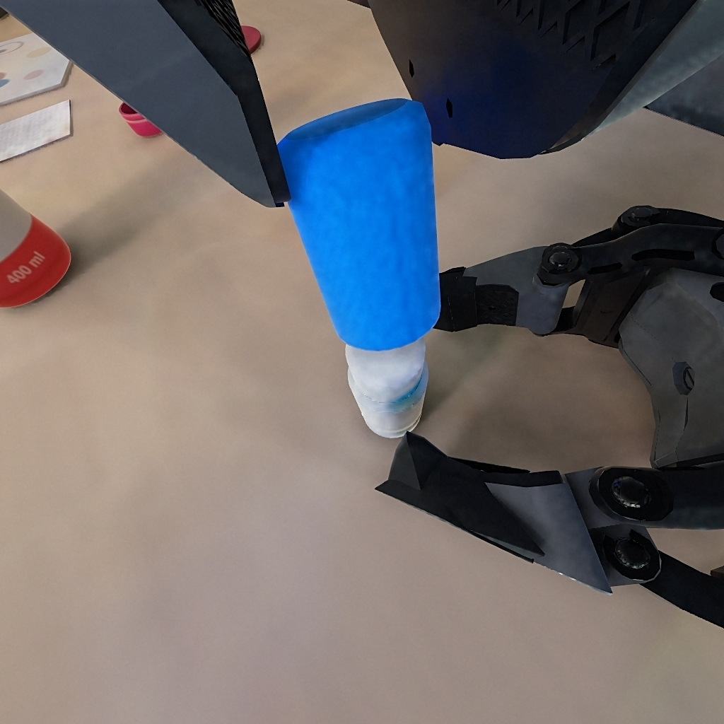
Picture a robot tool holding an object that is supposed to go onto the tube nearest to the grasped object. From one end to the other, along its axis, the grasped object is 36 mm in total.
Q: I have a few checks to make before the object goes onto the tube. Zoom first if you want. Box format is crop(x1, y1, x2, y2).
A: crop(190, 120, 610, 540)
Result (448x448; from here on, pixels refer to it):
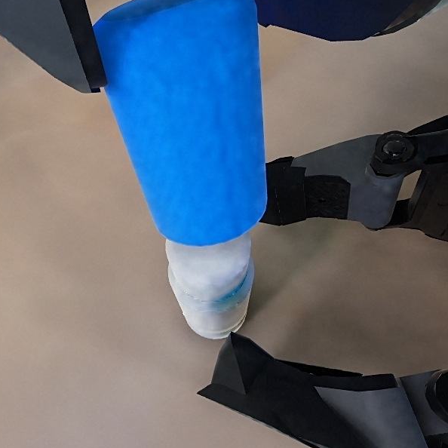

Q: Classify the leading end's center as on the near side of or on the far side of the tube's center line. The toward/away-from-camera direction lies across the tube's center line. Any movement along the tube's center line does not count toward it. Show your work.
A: Leading end at (208, 205), tube at (207, 241)
Gap along the axis ≈ 13.5 mm
Pushed straight on, it lands at (211, 236)
Its miss has a component of 4.6 px to the far side
Scale that way ≈ 3.46 px/mm
Offset = 4.6 / 3.46 = 1.3 mm
Answer: far side

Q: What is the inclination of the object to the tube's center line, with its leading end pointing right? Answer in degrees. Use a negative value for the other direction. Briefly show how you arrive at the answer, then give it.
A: Leading end at (208, 205)
30 mm back along its center line: (175, 48)
If it were straight, that would be at (197, 75)
The difference has a component of 19.8 px left
At about 7.14 px/mm, that's 19.8 / 7.14 = 2.8 mm
Its tail end leans asin(2.8 / 30) = 5° that way, so its leading end points right
Answer: 5

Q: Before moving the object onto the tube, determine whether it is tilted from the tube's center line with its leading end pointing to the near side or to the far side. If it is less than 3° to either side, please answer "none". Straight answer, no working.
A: near side
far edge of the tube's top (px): (203, 205)
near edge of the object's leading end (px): (210, 246)
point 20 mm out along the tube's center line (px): (202, 193)
